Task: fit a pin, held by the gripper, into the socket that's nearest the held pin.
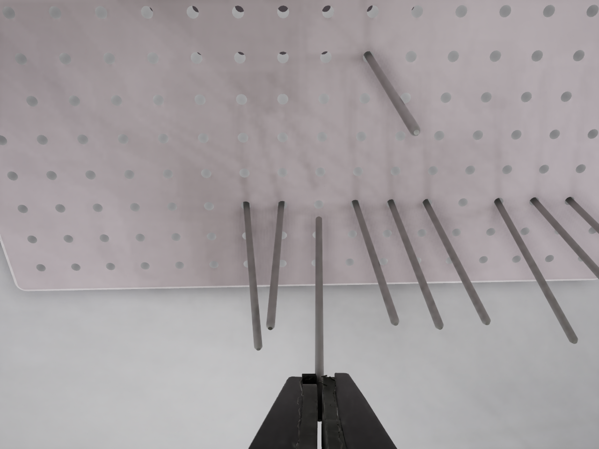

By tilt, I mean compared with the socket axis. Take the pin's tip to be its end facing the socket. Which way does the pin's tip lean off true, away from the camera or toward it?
Toward

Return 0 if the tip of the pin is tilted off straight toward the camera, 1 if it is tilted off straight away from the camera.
0

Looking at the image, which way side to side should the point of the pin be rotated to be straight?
Left
